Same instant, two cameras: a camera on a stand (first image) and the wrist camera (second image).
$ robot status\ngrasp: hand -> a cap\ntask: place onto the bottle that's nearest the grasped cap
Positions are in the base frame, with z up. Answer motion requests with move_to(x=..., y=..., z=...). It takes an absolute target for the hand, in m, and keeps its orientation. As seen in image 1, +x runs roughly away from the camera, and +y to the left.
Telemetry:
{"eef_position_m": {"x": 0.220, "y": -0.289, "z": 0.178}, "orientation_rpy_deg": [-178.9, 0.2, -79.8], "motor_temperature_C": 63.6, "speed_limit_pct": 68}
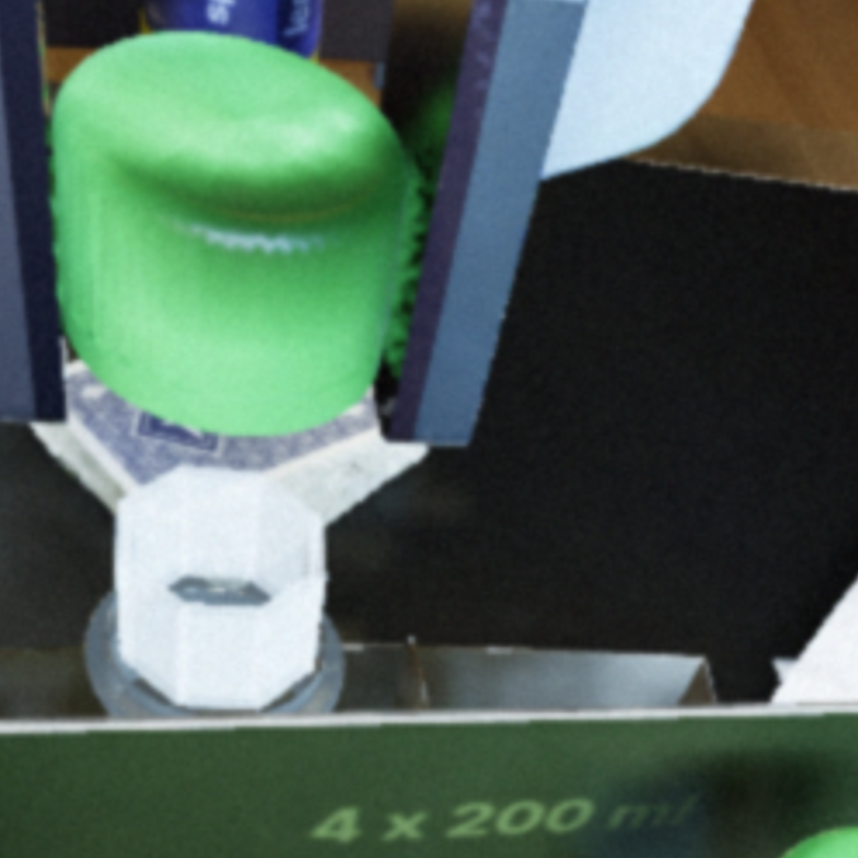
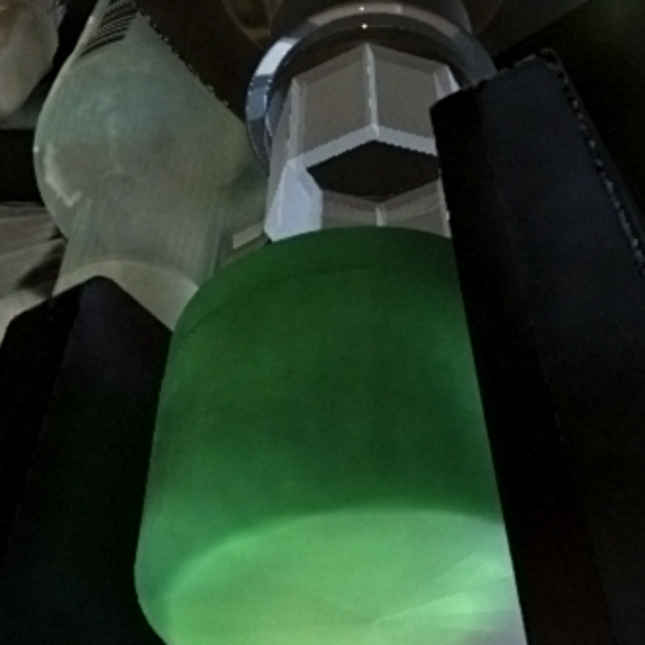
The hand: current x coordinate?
0.220 m

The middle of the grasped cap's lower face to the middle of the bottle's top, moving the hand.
move_to(x=0.216, y=-0.290, z=0.159)
